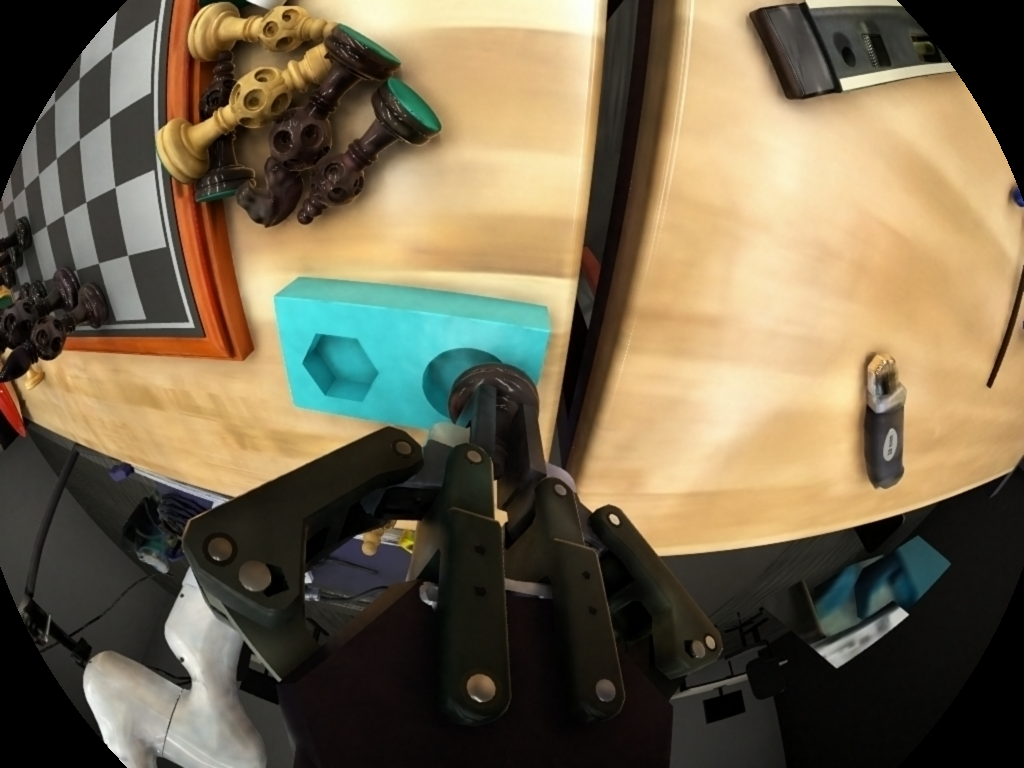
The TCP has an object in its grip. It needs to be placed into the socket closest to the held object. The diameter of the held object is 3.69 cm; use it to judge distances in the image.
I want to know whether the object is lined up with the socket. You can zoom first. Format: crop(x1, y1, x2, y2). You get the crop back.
crop(350, 230, 640, 520)
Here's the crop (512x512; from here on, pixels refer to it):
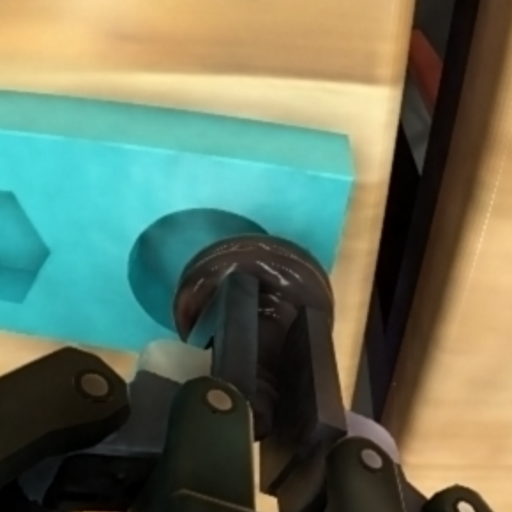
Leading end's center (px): [255, 294]
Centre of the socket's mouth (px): [207, 278]
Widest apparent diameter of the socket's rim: 162 px
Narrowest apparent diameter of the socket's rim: 131 px
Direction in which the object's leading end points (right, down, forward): [0.03, -0.63, 0.78]
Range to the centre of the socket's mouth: 16.0 cm
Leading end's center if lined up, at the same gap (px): [204, 295]
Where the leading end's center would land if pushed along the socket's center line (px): [257, 277]

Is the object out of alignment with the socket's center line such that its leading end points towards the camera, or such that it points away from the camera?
Towards
